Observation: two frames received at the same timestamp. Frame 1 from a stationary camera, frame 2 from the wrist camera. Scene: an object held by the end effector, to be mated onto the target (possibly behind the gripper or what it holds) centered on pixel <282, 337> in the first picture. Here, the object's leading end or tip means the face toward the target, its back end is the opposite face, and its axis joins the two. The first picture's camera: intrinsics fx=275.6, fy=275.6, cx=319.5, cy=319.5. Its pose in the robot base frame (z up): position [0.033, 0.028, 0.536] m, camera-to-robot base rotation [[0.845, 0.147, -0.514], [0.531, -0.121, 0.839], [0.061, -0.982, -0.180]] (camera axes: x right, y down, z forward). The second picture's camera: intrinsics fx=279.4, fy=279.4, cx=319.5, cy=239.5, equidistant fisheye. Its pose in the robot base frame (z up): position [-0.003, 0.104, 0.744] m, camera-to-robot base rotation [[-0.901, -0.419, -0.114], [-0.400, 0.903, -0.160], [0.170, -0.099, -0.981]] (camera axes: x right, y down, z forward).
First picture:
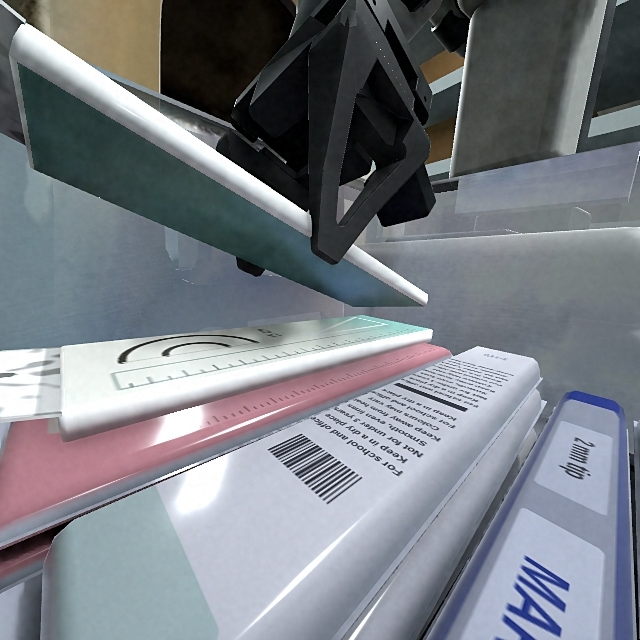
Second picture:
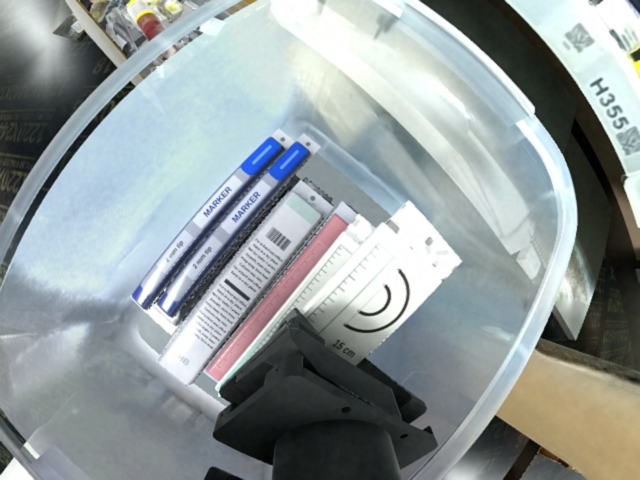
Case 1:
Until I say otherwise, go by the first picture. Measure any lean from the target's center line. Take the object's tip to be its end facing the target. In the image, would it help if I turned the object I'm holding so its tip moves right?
Yes
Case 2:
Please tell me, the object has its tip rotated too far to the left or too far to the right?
Too far to the left.
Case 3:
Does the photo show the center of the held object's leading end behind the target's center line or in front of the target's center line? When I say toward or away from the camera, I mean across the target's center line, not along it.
Behind
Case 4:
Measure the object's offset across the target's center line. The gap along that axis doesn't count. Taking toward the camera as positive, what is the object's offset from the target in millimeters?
-5.1 mm
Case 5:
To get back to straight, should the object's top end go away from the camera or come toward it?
Toward
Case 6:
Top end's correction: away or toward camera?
toward
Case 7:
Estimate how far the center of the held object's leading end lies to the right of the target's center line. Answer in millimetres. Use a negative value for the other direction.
0.6
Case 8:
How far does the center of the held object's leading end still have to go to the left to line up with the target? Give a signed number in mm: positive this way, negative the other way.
0.6
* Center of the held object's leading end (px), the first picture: [286, 258]
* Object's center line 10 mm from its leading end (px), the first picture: [290, 240]
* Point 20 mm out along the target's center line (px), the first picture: [283, 299]
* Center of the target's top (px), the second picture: [312, 326]
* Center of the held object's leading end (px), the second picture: [321, 343]
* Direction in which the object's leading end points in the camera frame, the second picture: [-0.08, -0.23, 0.97]
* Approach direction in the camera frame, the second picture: [-0.17, 0.10, 0.98]
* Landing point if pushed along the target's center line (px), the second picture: [313, 331]
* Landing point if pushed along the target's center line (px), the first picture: [283, 335]
